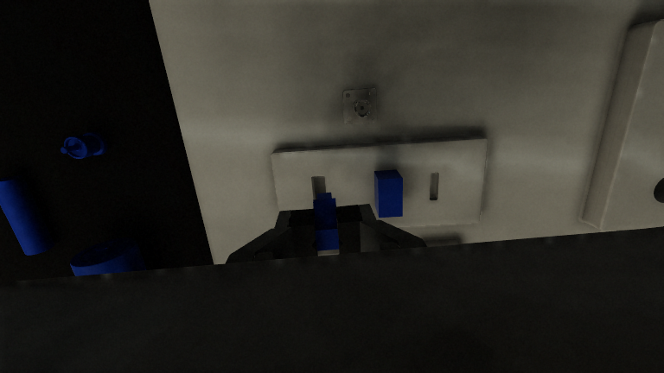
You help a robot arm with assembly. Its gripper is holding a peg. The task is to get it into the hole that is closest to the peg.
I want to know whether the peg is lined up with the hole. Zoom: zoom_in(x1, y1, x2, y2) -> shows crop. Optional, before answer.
zoom_in(250, 140, 370, 260)
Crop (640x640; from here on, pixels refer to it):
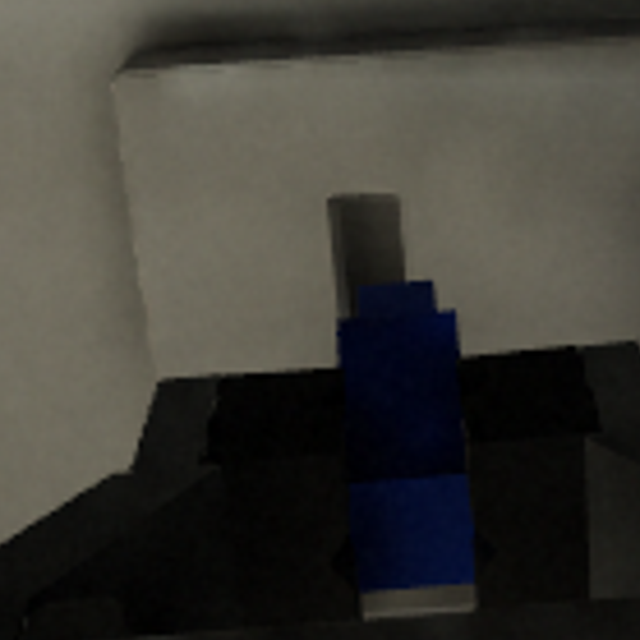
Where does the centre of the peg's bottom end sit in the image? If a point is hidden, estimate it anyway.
[404, 375]
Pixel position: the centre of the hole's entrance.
[370, 281]
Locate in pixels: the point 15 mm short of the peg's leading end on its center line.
[408, 462]
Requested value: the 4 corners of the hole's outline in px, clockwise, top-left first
[326, 196], [398, 191], [413, 363], [344, 368]
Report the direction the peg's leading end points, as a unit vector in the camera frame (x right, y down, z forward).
[-0.04, -0.39, 0.92]
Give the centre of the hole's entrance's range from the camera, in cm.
15.8 cm
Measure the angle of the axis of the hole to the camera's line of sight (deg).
20.7
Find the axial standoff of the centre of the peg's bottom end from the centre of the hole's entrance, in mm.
25.3
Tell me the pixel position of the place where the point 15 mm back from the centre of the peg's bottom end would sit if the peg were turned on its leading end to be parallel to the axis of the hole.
[397, 451]
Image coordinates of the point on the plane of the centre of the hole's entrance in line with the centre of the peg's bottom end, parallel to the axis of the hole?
[413, 278]
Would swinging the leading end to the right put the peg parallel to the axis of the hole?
Yes
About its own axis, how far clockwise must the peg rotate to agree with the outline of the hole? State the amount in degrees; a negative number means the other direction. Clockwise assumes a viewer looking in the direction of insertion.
-0.1
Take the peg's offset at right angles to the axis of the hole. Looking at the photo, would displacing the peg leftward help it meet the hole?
Yes
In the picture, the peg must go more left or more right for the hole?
More left
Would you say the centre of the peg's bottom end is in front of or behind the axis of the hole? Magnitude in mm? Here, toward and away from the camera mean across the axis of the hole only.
1.0 mm in front
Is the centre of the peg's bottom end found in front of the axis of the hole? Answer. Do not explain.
Yes
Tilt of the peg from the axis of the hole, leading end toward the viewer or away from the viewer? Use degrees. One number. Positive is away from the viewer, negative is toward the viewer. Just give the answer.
-3.6
